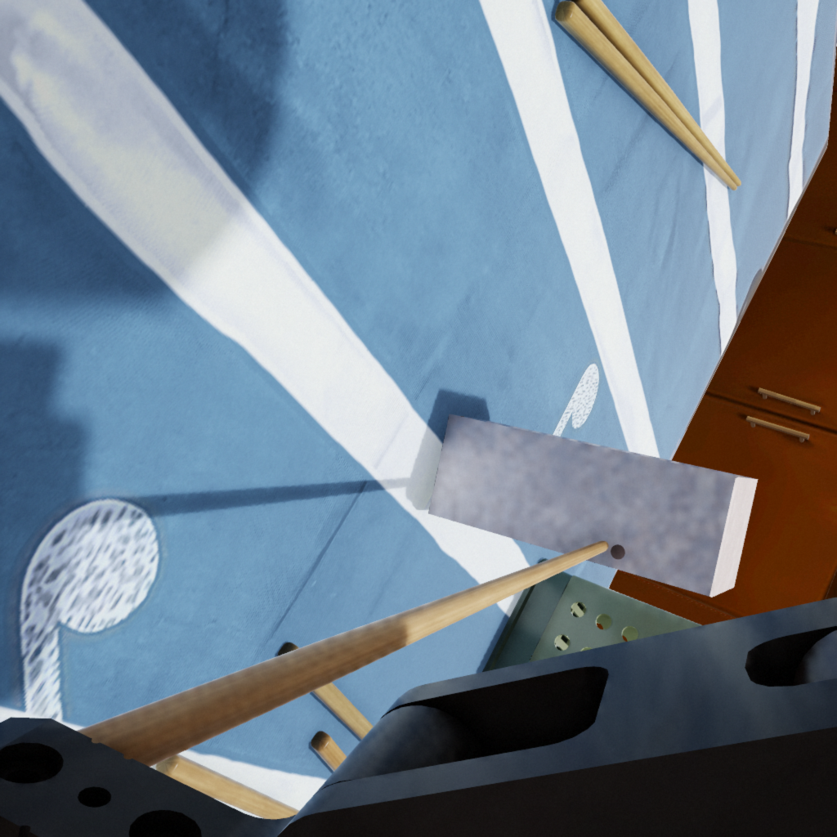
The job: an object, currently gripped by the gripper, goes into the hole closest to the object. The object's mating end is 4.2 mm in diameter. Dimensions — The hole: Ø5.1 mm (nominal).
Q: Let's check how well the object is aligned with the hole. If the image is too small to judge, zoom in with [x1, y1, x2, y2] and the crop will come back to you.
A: [550, 490, 650, 590]
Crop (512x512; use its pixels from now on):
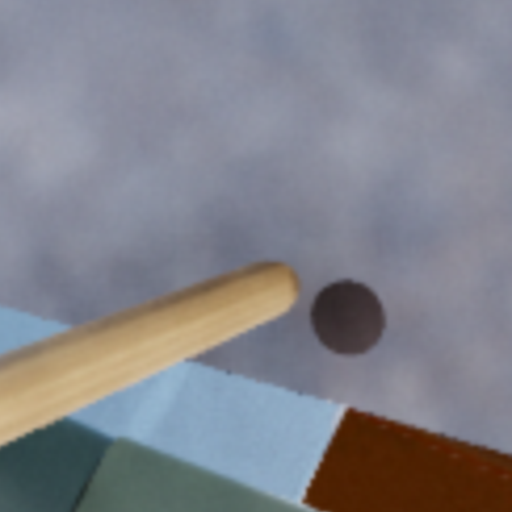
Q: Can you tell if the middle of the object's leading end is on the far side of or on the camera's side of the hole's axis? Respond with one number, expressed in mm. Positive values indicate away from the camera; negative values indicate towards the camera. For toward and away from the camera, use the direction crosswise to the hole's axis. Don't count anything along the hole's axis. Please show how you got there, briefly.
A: Leading end at (281, 282), hole at (347, 318)
Gap along the axis ≈ 1.2 mm
Pushed straight in, it lands at (287, 281)
Its miss has a component of 52.6 px away from the camera
Scale that way ≈ 14.25 px/mm
Offset = 52.6 / 14.25 = 3.7 mm
Answer: 3.7
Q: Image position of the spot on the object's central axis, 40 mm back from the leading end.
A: (72, 368)
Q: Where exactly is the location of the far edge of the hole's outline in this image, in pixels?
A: (311, 323)
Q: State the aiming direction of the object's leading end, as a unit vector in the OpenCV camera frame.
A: [0.50, 0.00, 0.86]
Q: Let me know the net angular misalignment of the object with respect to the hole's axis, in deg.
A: 5°
